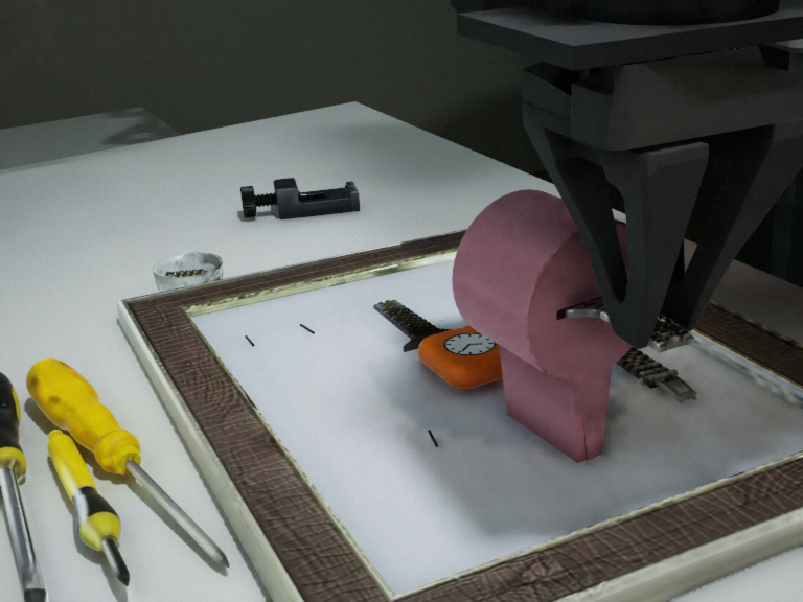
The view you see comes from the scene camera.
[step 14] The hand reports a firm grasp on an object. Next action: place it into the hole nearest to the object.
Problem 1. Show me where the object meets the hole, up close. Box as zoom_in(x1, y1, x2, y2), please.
zoom_in(510, 190, 740, 420)
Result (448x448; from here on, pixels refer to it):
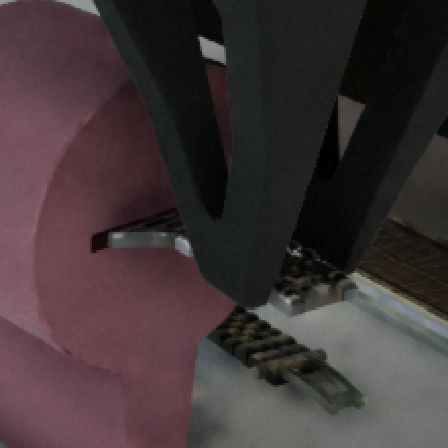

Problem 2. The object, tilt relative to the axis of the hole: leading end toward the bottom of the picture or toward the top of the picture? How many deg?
0 degrees

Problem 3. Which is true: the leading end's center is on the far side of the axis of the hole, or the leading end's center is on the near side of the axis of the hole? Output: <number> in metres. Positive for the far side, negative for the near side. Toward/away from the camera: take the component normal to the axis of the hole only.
0.000

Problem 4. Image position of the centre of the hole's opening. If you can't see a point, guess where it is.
(163, 220)

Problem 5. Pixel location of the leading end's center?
(178, 215)

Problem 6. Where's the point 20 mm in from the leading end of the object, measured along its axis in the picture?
(259, 255)

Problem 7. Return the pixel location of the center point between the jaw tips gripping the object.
(277, 279)

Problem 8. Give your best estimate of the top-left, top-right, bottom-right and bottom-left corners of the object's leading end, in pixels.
(107, 231), (246, 185), (245, 200), (107, 245)

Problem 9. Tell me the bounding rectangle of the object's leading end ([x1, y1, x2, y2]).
[107, 185, 246, 245]

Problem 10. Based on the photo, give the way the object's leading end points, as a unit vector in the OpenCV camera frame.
[-0.52, -0.34, 0.78]

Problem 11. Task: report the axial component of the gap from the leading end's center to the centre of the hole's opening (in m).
0.003

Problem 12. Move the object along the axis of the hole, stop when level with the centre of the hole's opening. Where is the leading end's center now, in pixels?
(169, 210)
